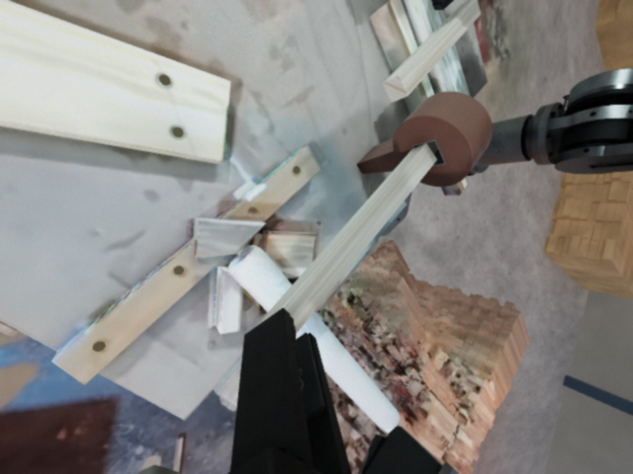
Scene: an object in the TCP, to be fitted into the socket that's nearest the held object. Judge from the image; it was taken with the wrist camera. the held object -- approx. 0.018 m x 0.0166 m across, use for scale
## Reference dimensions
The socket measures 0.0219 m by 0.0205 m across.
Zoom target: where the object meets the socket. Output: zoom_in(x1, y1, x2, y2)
zoom_in(370, 110, 470, 210)
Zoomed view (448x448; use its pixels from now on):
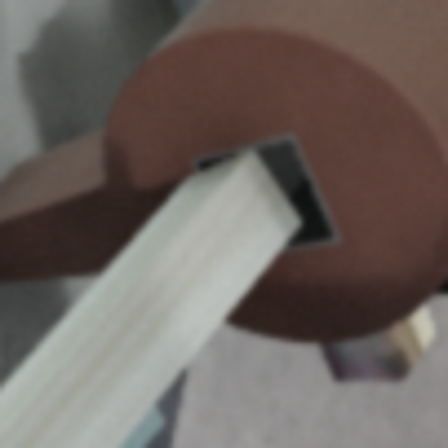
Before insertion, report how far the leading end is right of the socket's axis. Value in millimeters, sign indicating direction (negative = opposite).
-3.0
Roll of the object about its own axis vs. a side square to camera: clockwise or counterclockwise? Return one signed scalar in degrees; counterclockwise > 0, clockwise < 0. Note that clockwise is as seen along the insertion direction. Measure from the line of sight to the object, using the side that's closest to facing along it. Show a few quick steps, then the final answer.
Across its leading end, its midline runs from (219, 163) to (268, 235)
Square to the camera, that would run from (207, 172) to (281, 227)
So it's rolled about 23° clockwise
Final answer: -23
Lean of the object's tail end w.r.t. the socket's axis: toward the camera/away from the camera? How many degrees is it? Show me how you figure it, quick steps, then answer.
If it were straight, the object would be seen about 44° from end-on
It's seen about 44° from end-on
Its tail end leans 44 - 44 = 0°
Final answer: 0 degrees
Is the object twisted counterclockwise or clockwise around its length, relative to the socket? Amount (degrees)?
Counterclockwise, 10 degrees
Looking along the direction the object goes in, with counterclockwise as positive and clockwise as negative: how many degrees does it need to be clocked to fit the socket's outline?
-10°
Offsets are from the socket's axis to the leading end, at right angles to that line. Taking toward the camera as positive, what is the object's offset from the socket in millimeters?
-2.5 mm
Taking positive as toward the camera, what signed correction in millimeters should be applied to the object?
+2.5 mm
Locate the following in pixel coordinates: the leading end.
(244, 199)
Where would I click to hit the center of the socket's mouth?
(264, 200)
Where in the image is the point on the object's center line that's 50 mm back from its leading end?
(105, 361)
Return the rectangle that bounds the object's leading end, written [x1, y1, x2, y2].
[187, 147, 304, 247]
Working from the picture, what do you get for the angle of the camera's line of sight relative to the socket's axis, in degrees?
44 degrees
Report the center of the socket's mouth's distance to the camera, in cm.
25.8 cm
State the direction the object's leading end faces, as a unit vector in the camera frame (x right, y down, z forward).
[0.64, -0.70, 0.33]
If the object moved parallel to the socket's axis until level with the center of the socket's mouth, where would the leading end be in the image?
(245, 199)
